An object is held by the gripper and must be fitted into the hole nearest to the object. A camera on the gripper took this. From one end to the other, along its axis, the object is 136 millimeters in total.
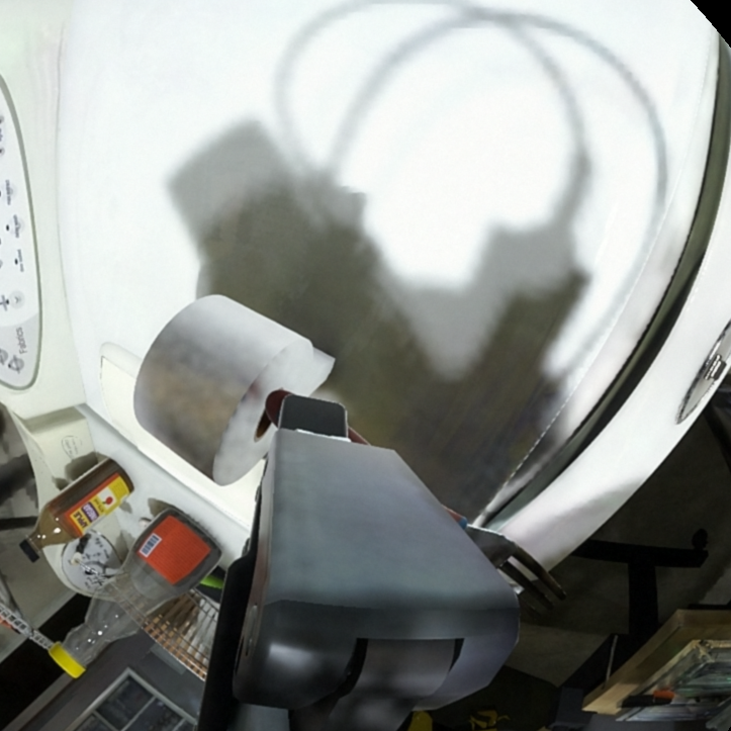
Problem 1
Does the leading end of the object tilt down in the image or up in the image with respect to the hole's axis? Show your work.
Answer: Leading end at [267, 397]
50 mm back along its center line: [373, 475]
If it were straight, that would be at [380, 464]
The difference has a component of 13.1 px down in the image
At about 2.8 px/mm, that's 13.1 / 2.8 = 4.7 mm
Its back end leans asin(4.7 / 50) = 5° that way, so its leading end points up in the image
Answer: Up
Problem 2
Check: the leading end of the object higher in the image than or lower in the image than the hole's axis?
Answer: Higher
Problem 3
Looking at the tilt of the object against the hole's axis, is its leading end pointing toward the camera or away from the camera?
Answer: Away
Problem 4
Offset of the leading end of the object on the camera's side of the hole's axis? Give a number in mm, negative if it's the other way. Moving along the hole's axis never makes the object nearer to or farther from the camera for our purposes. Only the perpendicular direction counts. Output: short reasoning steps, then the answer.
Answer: Leading end at [267, 397], hole at [268, 415]
Gap along the axis ≈ 1.7 mm
Pushed straight in, it lands at [264, 395]
Its miss has a component of 14.8 px toward the camera
Scale that way ≈ 0.73 px/mm
Offset = 14.8 / 0.73 = 20.3 mm
Answer: 20.3
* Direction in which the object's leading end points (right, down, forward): [-0.75, -0.54, 0.37]
